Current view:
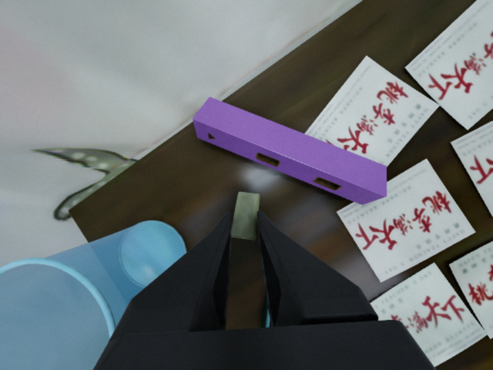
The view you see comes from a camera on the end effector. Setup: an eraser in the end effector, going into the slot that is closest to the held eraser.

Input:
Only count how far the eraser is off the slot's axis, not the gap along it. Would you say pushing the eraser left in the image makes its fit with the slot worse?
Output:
Yes
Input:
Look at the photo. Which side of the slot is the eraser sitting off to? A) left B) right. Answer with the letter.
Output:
A
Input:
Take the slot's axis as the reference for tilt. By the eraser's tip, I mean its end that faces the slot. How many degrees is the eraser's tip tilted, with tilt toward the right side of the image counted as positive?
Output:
-13°
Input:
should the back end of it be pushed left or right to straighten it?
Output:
left
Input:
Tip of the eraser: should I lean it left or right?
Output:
Right.
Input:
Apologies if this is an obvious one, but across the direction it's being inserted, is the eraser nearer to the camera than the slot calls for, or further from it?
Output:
further
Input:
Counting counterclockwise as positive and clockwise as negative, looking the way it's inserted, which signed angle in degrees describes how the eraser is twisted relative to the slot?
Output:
9°
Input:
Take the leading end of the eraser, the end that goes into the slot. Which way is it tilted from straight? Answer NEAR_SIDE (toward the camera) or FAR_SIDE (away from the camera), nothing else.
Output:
FAR_SIDE
